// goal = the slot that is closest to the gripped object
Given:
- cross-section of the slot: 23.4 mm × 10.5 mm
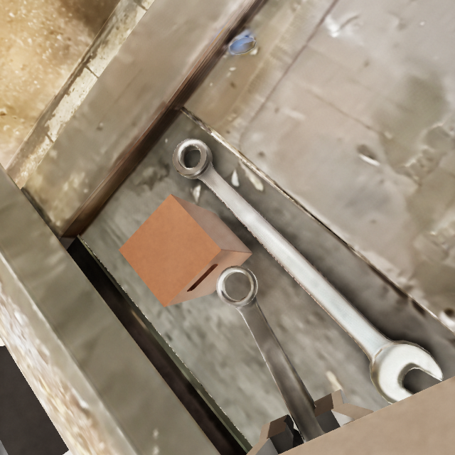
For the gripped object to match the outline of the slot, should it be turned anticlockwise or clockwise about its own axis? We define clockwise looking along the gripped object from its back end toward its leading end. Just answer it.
anticlockwise
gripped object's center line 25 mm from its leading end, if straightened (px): (258, 302)
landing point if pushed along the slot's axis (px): (218, 258)
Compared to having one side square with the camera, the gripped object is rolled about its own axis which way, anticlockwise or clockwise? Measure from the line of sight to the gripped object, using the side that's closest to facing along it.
anticlockwise
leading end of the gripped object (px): (227, 268)
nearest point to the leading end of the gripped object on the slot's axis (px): (210, 287)
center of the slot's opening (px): (202, 277)
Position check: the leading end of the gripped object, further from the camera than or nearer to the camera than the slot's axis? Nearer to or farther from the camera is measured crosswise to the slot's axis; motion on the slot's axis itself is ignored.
nearer
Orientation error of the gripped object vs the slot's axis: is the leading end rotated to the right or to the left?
right
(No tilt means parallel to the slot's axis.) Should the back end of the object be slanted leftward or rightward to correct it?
It should be slanted rightward.
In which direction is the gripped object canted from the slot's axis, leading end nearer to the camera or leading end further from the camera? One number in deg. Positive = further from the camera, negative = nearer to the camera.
-2
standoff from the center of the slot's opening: 7.5 mm
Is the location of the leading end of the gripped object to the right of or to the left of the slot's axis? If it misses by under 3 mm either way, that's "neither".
right
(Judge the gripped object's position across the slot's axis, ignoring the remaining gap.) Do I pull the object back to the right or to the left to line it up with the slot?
left
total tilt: 14°
